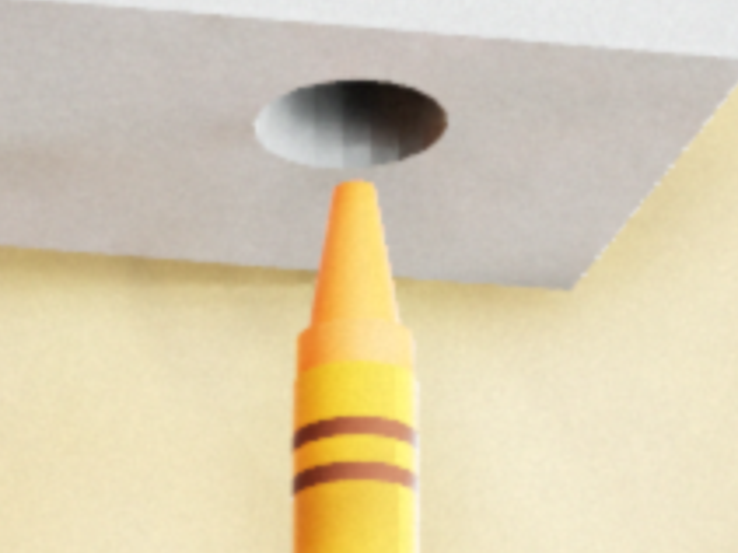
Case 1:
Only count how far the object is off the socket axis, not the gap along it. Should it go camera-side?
No.
